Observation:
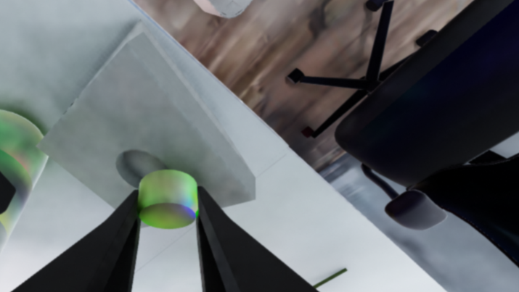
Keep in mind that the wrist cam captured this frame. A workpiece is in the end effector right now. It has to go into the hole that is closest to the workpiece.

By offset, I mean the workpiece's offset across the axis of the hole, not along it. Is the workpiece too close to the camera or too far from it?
Too close
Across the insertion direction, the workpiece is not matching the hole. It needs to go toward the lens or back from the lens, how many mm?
Back from the lens, 9 mm.
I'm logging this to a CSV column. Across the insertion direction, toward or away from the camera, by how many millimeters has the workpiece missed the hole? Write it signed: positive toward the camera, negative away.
9
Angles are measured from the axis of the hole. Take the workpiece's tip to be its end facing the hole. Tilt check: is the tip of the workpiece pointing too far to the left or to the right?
left
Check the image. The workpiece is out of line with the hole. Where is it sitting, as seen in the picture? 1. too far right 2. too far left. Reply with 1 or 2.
1
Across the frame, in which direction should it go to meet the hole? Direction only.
left
